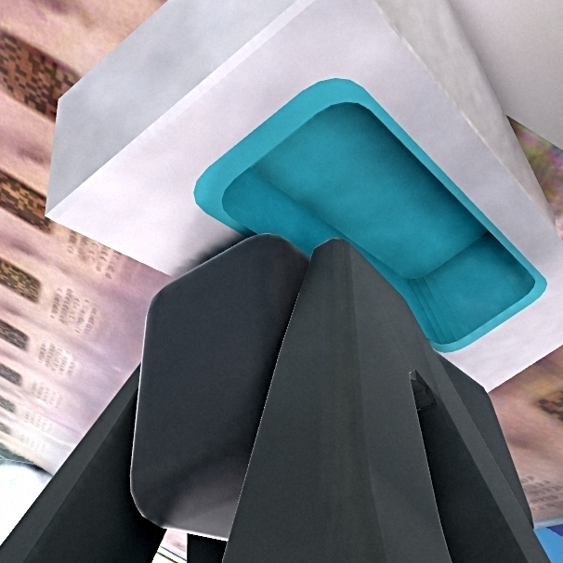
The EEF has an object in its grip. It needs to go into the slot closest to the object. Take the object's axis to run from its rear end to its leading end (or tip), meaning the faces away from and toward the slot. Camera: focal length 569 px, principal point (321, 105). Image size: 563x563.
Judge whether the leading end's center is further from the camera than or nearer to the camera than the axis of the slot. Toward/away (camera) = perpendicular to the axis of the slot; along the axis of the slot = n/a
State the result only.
Further
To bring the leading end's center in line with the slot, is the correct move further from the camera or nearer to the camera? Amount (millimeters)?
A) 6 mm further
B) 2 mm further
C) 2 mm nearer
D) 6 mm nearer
D
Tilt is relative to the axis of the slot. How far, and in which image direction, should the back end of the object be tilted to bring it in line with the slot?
9° to the right
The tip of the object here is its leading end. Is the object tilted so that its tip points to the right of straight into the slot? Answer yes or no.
yes
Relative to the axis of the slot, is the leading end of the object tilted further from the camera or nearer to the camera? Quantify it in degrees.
0°
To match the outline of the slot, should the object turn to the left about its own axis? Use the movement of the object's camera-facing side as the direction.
Yes
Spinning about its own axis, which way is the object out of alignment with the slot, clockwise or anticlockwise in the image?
It's out clockwise.
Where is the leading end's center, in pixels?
(345, 340)
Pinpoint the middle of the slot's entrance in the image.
(409, 252)
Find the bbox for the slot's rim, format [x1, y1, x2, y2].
[205, 87, 542, 349]
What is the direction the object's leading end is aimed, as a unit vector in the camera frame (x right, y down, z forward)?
[-0.14, -0.63, 0.76]
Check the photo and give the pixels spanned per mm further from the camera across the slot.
4.3
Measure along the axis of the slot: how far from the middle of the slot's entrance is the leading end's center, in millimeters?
5 mm
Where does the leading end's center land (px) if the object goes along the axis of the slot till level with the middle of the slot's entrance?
(334, 311)
